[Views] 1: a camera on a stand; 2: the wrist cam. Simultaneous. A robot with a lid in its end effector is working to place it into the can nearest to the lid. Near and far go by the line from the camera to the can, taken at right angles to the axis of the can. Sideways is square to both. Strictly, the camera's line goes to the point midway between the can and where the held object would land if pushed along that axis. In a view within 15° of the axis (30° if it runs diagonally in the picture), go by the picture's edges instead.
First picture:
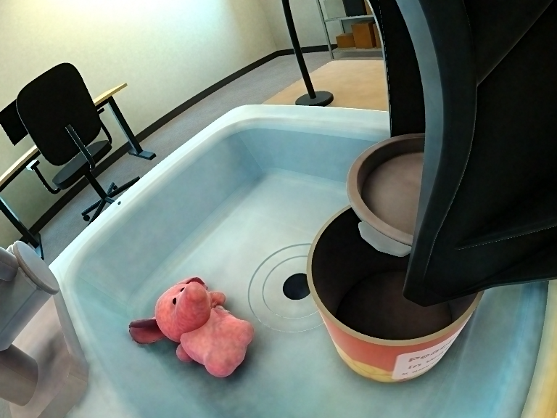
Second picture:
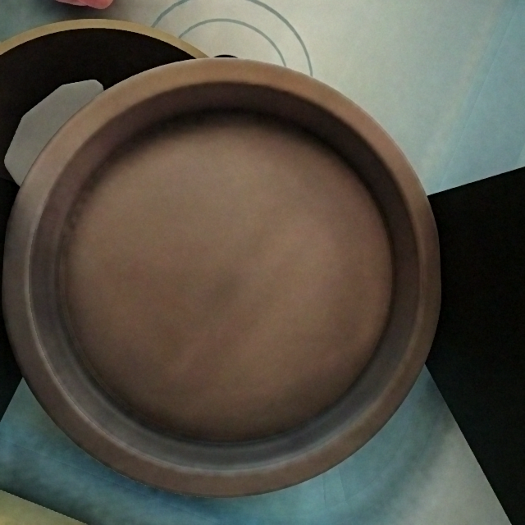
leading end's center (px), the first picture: [434, 195]
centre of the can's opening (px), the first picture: [398, 255]
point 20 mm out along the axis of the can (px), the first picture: [400, 211]
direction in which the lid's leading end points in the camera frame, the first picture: [0.25, 0.73, 0.63]
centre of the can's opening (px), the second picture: [106, 187]
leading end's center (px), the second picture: [235, 275]
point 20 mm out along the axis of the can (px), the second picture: [59, 149]
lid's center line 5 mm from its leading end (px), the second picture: [237, 276]
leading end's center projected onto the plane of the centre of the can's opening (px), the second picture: [234, 275]
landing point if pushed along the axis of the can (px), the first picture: [433, 204]
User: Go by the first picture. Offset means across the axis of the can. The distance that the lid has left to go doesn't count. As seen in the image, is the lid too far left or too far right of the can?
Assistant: Too far right
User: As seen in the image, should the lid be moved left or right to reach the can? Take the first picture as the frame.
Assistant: Left
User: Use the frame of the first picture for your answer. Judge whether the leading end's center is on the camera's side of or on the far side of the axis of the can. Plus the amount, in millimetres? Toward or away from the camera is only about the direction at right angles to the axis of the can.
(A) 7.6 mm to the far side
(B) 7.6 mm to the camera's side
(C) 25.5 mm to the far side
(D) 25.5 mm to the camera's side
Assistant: C
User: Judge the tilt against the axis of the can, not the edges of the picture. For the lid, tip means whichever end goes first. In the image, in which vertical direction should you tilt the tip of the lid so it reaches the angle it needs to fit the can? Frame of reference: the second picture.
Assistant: Down
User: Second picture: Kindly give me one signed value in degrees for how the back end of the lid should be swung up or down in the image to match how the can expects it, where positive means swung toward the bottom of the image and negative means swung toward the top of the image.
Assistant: -2°
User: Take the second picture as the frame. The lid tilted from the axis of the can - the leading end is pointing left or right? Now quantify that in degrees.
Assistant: left, 1 degree
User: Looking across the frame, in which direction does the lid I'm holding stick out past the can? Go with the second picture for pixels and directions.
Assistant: To the right.
